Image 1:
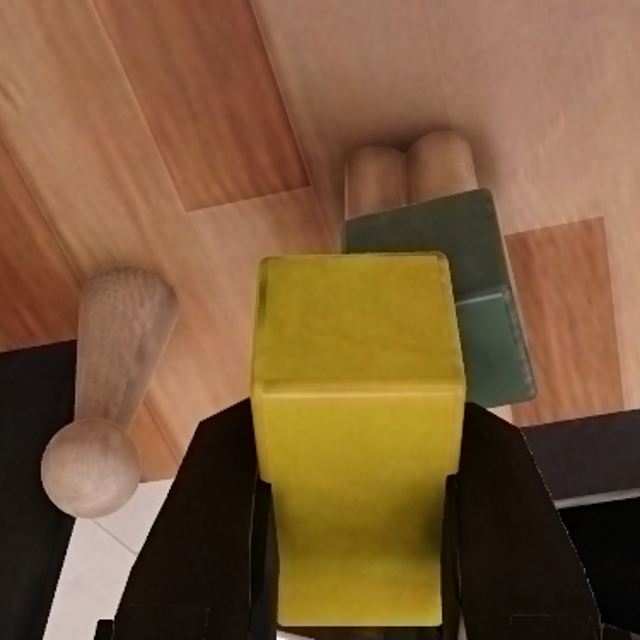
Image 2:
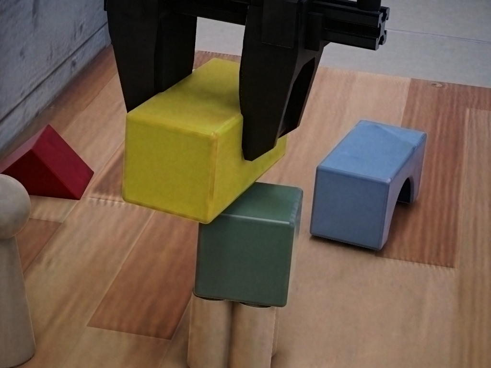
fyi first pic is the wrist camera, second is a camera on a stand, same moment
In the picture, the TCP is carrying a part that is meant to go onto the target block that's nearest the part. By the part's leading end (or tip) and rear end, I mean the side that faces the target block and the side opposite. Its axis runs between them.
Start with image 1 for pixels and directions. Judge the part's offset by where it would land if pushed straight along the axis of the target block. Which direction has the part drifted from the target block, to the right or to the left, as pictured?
It has drifted to the left.
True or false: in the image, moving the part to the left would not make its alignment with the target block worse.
False
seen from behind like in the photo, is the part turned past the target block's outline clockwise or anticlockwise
clockwise
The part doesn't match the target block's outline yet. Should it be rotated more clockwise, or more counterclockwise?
It should be rotated more counterclockwise.
